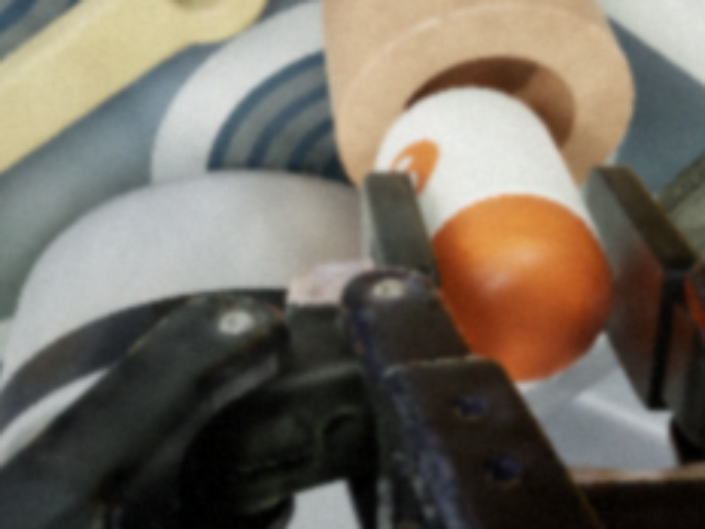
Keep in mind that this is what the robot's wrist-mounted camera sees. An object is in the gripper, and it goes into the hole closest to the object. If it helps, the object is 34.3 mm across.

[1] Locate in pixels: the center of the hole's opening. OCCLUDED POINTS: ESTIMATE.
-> (485, 127)
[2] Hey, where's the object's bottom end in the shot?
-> (463, 170)
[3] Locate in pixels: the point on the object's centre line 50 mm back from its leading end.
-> (516, 294)
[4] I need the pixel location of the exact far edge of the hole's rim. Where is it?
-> (500, 186)
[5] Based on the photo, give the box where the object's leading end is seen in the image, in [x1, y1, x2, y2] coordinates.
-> [375, 85, 552, 251]
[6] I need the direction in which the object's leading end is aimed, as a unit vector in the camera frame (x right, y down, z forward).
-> [-0.03, -0.33, 0.94]
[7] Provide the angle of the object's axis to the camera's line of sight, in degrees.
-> 23.1°
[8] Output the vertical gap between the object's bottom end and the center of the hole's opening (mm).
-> 7.7 mm
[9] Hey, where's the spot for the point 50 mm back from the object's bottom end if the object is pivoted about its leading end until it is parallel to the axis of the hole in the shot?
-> (522, 395)
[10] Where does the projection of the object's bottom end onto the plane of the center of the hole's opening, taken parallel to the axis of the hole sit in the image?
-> (456, 142)
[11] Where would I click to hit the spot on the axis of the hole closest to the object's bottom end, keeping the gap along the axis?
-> (493, 154)
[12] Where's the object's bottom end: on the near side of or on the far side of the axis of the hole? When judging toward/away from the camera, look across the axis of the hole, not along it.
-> far side
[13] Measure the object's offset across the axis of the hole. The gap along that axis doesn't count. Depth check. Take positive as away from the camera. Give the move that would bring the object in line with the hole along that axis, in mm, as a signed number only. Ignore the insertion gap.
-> -2.0
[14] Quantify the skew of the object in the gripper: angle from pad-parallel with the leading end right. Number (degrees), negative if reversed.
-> 0.2
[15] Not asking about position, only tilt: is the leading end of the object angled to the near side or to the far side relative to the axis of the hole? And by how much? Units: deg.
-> far side, 23.6°
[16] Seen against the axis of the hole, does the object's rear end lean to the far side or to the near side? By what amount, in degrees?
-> near side, 23.6°
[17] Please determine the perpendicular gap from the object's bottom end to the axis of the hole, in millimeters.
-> 6.5 mm
